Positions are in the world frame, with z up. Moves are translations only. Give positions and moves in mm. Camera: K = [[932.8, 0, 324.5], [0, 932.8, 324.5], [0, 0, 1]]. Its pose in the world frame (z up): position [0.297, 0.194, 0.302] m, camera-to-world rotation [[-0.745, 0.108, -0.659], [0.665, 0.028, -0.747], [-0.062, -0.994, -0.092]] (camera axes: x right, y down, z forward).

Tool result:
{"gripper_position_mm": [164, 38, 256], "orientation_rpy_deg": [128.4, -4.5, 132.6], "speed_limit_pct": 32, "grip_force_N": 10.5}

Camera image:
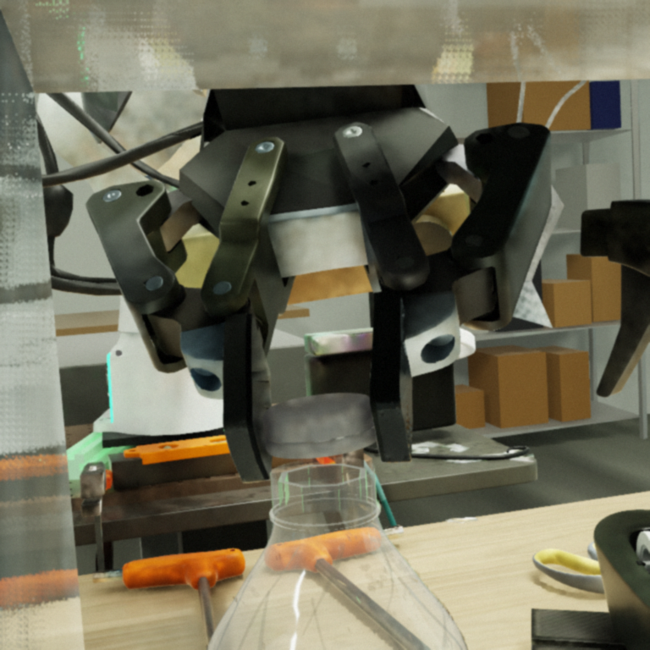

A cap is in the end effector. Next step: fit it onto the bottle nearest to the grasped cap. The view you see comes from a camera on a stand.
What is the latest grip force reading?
10.5 N

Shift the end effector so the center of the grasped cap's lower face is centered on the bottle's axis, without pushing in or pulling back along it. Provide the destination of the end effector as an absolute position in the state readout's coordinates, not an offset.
[166, 39, 256]
